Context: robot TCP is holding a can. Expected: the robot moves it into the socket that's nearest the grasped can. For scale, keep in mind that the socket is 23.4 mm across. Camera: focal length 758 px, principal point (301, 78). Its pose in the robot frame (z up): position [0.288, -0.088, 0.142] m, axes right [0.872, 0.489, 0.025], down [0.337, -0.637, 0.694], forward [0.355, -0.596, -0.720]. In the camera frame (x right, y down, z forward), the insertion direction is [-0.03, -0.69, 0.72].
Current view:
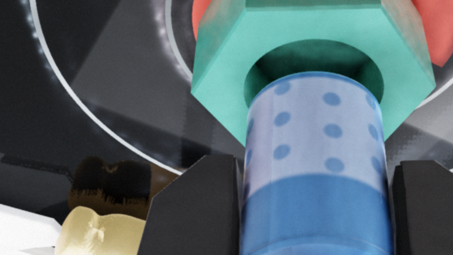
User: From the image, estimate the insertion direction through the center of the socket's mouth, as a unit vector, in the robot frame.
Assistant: [0.00, 0.00, -1.00]

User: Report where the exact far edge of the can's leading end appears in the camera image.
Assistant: (316, 154)

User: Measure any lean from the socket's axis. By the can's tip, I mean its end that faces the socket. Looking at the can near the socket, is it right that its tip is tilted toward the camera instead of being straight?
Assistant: Yes

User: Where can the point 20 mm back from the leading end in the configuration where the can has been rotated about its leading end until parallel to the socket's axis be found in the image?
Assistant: (319, 215)

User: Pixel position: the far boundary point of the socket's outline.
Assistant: (316, 138)

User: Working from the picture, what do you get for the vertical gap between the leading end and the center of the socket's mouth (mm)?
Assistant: 5 mm

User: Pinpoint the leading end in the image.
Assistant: (314, 114)

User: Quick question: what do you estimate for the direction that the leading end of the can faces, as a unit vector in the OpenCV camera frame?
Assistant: [0.00, -0.73, 0.68]

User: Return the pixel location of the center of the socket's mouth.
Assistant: (313, 91)

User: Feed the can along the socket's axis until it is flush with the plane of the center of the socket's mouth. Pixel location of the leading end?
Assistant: (313, 92)

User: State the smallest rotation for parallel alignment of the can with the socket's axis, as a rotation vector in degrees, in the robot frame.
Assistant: [-3, 0, 0]
